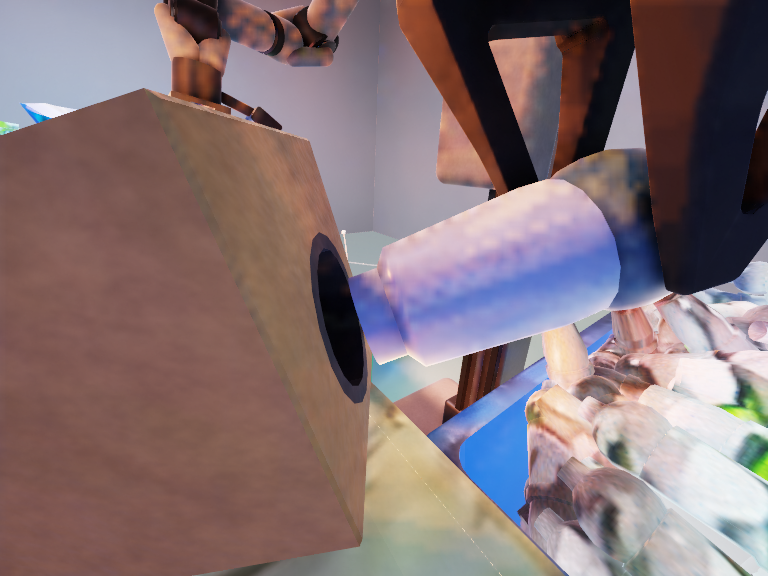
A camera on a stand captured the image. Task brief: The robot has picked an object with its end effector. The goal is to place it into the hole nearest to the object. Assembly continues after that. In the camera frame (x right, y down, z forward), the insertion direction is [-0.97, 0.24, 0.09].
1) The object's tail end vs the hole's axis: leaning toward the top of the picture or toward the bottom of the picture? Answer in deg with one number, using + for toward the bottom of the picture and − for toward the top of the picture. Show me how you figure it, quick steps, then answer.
Leading end at (364, 320)
50 mm back along its center line: (559, 249)
If it were straight, that would be at (576, 269)
The difference has a component of 23.7 px toward the top of the picture
At about 4.29 px/mm, that's 23.7 / 4.29 = 5.5 mm
Its tail end leans asin(5.5 / 50) = 6° that way, so its leading end points toward the bottom of the picture
=> -6
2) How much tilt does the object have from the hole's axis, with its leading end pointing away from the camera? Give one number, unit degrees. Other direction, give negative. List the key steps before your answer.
If it were straight, the object would be seen about 80° from end-on
It's seen about 85° from end-on
Its tail end leans 85 - 80 = 5° further from the camera, so its leading end points nearer to the camera
=> -5
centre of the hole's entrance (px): (343, 315)
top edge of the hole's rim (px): (328, 248)
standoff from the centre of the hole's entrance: 5.1 mm
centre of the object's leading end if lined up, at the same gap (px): (363, 310)
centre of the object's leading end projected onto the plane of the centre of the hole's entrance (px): (344, 325)
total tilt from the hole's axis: 8 degrees
